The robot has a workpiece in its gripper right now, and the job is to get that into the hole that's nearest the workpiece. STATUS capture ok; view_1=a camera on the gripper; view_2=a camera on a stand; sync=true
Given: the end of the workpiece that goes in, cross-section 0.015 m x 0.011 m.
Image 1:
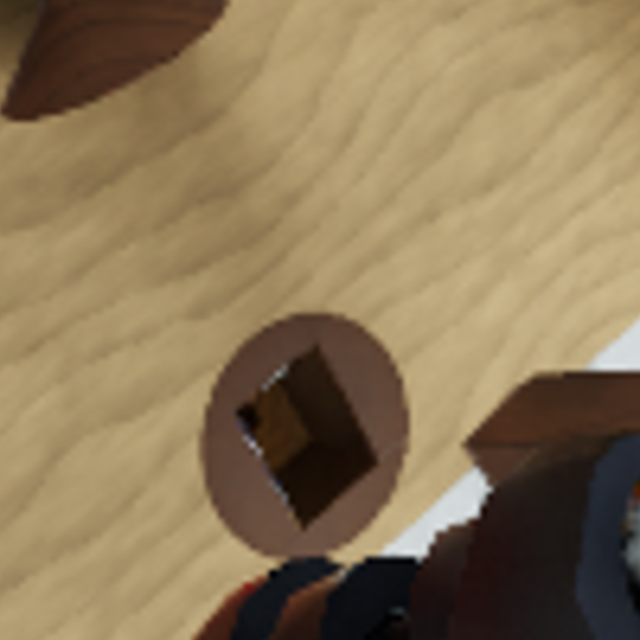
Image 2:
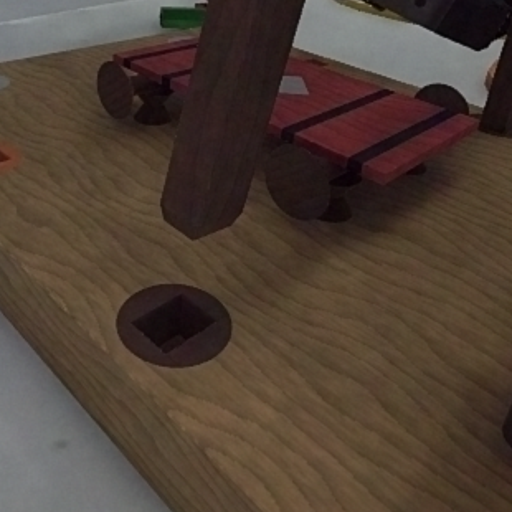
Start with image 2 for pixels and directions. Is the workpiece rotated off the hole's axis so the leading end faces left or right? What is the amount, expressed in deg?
Left, 9°

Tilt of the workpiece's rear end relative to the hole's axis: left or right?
Right

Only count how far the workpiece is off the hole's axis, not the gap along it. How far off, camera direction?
4 mm too close to the camera.

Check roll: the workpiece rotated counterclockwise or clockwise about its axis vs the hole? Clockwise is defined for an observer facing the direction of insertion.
Counterclockwise

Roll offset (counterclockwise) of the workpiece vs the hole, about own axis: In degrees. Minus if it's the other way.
4

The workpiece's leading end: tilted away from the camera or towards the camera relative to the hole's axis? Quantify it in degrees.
Towards, 4°

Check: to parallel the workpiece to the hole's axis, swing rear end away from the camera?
No
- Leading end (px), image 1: (519, 464)
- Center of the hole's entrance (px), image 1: (308, 437)
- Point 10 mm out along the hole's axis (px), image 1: (359, 454)
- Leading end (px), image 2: (197, 223)
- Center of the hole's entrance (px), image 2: (174, 322)
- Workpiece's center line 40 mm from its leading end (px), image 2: (246, 42)
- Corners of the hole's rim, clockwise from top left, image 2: (133, 322), (182, 295), (215, 321), (165, 352)
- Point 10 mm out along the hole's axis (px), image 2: (176, 289)
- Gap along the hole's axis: 3.1 cm
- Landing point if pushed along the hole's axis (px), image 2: (187, 335)
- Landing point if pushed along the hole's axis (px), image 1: (343, 412)
